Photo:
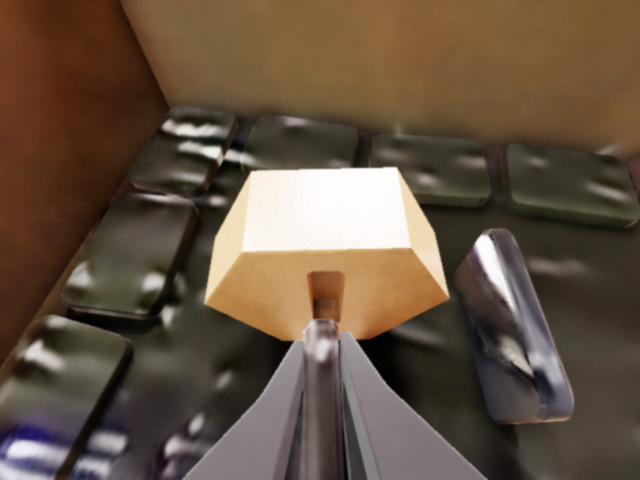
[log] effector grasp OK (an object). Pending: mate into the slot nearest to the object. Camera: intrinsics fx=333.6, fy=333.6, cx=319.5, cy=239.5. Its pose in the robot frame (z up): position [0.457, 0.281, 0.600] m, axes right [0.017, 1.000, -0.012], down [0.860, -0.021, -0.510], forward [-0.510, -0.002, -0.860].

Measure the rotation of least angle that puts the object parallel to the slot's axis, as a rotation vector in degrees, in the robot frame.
[0, -7, 0]

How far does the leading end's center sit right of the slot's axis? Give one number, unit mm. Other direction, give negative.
-2

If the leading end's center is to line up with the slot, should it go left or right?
right

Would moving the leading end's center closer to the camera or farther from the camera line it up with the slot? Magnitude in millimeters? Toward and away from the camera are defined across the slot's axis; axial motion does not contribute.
3 mm farther

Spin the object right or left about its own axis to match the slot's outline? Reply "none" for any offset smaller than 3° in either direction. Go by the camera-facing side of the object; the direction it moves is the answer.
none

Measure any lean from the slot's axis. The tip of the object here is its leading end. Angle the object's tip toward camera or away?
away

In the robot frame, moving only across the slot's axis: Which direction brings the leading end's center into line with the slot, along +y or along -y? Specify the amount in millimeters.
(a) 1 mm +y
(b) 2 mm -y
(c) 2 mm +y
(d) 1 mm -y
c

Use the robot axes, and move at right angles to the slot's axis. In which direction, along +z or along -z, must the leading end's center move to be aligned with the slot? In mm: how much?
3 mm -z

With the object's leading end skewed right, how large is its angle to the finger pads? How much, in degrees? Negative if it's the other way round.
-0.4

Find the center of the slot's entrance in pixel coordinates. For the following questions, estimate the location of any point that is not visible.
[326, 302]

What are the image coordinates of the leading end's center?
[322, 329]

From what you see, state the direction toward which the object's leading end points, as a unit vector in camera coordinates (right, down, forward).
[-0.02, -0.91, 0.41]

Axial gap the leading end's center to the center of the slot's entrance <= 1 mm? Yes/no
no

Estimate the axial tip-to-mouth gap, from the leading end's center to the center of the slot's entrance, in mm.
12

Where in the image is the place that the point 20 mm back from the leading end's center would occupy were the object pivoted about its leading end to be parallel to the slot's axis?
[323, 382]
